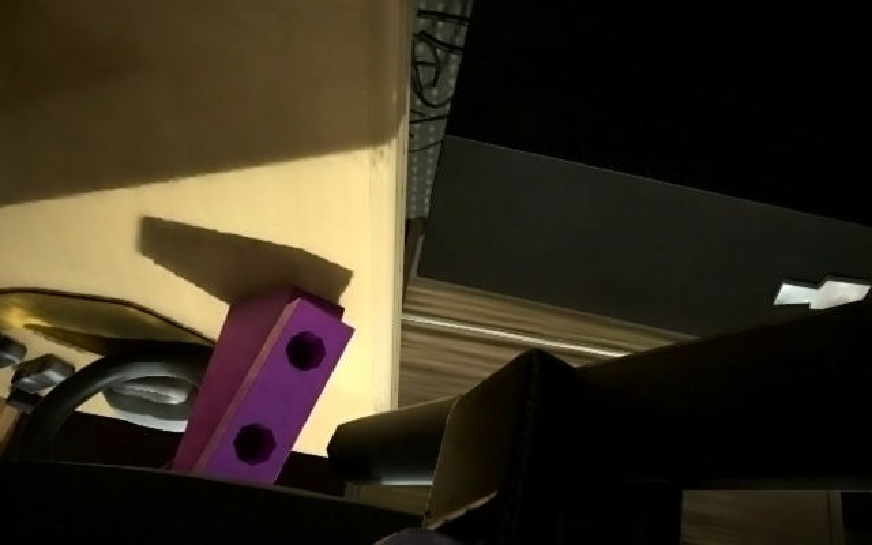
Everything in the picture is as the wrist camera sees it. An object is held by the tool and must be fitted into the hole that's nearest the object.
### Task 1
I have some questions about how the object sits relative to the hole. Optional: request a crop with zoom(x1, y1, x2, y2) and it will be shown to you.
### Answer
zoom(150, 205, 490, 545)
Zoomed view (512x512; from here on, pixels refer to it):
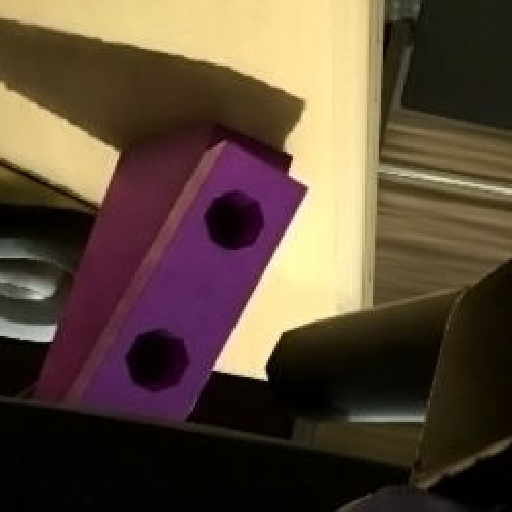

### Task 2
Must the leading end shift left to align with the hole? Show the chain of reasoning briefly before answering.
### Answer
Leading end at (309, 371), hole at (157, 360)
Gap along the axis ≈ 167.4 mm
Pushed straight in, it lands at (132, 346)
Its miss has a component of 26.3 px left
Scale that way ≈ 3.74 px/mm
Offset = 26.3 / 3.74 = 7.0 mm
Answer: No

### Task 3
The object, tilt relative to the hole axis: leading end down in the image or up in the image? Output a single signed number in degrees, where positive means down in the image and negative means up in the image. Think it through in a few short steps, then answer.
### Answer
Leading end at (309, 371)
30 mm back along its center line: (380, 362)
If it were straight, that would be at (375, 380)
The difference has a component of 18.3 px up in the image
At about 7.86 px/mm, that's 18.3 / 7.86 = 2.3 mm
Its rear end leans asin(2.3 / 30) = 4° that way, so its leading end points down in the image
Answer: +4

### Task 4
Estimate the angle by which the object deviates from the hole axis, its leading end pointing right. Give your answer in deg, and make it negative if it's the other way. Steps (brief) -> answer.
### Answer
Leading end at (309, 371)
30 mm back along its center line: (380, 362)
If it were straight, that would be at (375, 380)
The difference has a component of 5.6 px right
At about 7.27 px/mm, that's 5.6 / 7.27 = 0.8 mm
Its rear end leans asin(0.8 / 30) = 2° that way, so its leading end points left
Answer: -2

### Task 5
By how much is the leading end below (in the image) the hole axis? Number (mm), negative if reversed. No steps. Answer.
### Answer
-3.8

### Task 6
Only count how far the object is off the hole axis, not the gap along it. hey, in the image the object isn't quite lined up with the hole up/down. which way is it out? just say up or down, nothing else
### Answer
up

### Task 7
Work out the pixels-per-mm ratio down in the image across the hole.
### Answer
3.8

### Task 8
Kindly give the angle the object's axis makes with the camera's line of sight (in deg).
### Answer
18

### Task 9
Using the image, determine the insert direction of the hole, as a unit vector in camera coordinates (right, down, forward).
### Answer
[-0.37, 0.15, 0.92]

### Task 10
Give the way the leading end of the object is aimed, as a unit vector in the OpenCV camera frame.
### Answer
[-0.39, 0.22, 0.89]
